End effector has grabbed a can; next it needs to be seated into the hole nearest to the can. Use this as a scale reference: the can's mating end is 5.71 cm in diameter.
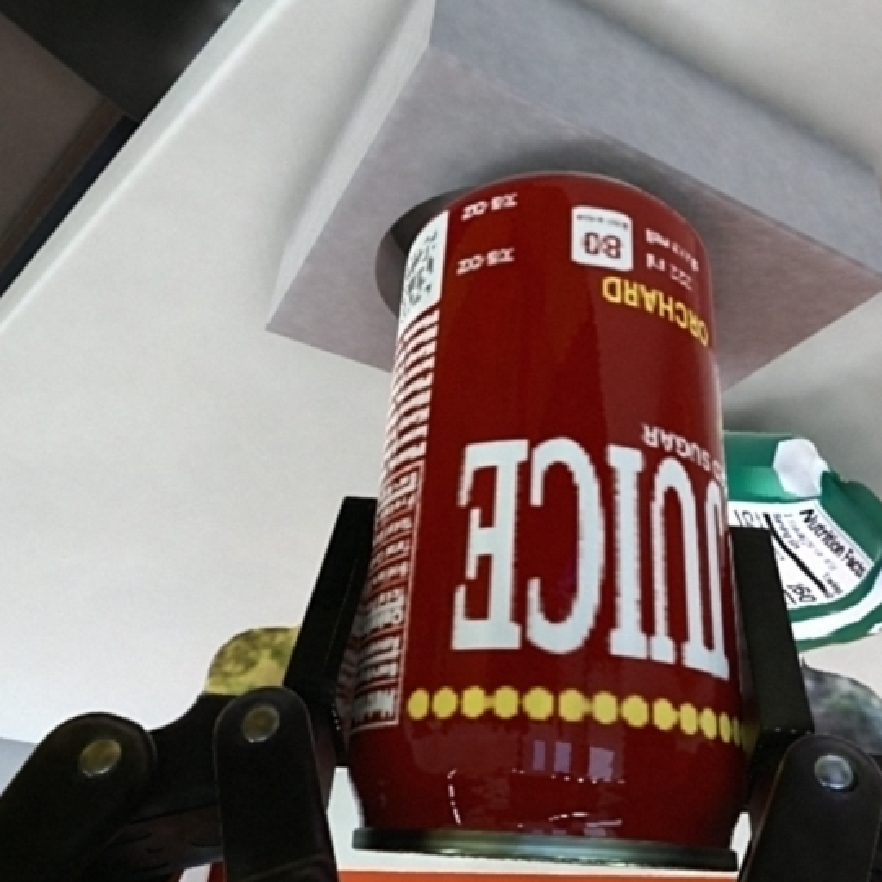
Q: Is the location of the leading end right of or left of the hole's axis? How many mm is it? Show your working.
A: Leading end at x=556, y=255, hole at x=514, y=286
Gap along the axis ≈ 3.1 mm
Pushed straight in, it lands at x=557, y=243
Its miss has a component of 40.2 px right
Scale that way ≈ 4.94 px/mm
Offset = 40.2 / 4.94 = 8.1 mm
=> 8.1 mm right
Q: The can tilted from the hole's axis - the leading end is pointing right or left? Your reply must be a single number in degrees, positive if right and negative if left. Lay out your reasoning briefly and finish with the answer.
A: Leading end at x=556, y=255
50 mm back along its center line: x=551, y=495
If it were straight, that would be at x=547, y=488
The difference has a component of 4.9 px right
At about 6.03 px/mm, that's 4.9 / 6.03 = 0.8 mm
Its tail end leans asin(0.8 / 50) = 1° that way, so its leading end points left
=> -1
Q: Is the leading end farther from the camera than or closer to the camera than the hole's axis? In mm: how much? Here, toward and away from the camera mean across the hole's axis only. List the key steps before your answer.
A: Leading end at x=556, y=255, hole at x=514, y=286
Gap along the axis ≈ 3.1 mm
Pushed straight in, it lands at x=557, y=243
Its miss has a component of 44.7 px closer to the camera
Scale that way ≈ 3.21 px/mm
Offset = 44.7 / 3.21 = 13.9 mm
=> 13.9 mm closer
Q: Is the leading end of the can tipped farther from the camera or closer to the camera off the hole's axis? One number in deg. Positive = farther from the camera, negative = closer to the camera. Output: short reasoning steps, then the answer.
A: Leading end at x=556, y=255
50 mm back along its center line: x=551, y=495
If it were straight, that would be at x=547, y=488
The difference has a component of 7.1 px farther from the camera
At about 2.6 px/mm, that's 7.1 / 2.6 = 2.7 mm
Its tail end leans asin(2.7 / 50) = 3° that way, so its leading end points closer to the camera
=> -3
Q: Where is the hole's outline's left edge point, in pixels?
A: x=375, y=278
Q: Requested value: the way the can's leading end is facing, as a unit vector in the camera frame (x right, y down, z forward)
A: [0.05, -0.88, 0.46]
